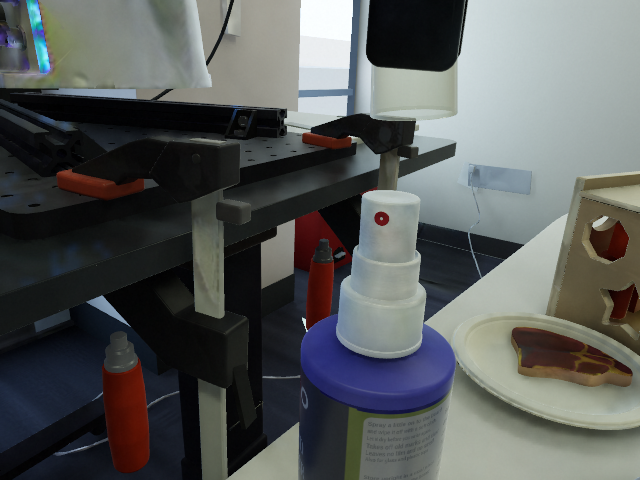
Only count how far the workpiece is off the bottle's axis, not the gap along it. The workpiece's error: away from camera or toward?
Away from the camera.
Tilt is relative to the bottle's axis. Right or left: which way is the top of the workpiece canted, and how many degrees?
Left, 5 degrees
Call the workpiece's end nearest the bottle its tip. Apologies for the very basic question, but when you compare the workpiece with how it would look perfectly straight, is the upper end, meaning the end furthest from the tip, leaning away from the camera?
No
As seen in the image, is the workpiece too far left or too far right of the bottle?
Too far right
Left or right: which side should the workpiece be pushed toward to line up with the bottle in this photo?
left
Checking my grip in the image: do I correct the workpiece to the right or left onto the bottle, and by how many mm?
Left, 4.0 mm
